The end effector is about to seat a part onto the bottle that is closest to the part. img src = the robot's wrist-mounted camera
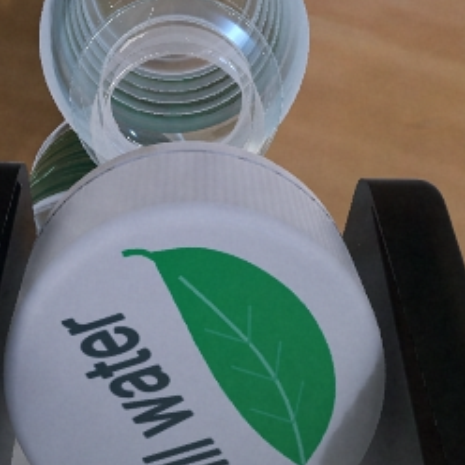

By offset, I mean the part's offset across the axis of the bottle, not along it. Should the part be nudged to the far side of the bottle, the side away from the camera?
No
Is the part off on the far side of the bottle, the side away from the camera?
Yes
